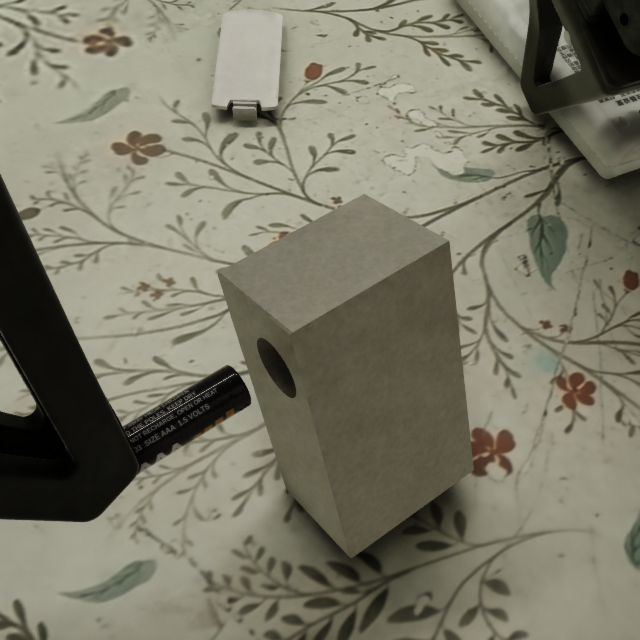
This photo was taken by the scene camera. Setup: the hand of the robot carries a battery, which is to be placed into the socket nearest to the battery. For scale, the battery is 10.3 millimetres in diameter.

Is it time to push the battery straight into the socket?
Yes. It's lined up and straight, so slide it straight in.
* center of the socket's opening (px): [276, 368]
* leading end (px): [240, 383]
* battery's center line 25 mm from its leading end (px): [140, 443]
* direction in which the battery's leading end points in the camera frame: [0.80, -0.48, 0.35]
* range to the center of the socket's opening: 19.3 cm
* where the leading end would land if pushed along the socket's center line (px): [274, 363]
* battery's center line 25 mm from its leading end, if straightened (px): [140, 443]
